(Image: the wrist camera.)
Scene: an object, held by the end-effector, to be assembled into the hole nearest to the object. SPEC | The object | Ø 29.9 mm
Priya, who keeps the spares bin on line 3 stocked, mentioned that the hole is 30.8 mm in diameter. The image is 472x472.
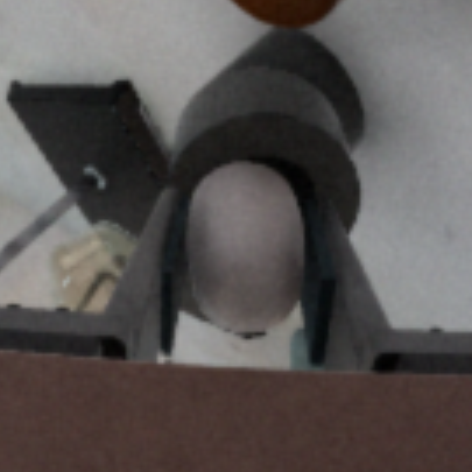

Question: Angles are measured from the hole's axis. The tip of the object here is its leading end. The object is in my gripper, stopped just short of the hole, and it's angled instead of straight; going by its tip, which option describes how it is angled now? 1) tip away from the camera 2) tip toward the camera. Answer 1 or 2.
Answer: 1
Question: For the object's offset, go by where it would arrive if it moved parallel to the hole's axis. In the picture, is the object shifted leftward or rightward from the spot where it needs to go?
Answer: It's shifted leftward.
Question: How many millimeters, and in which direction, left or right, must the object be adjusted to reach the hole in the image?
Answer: 5.6 mm, right
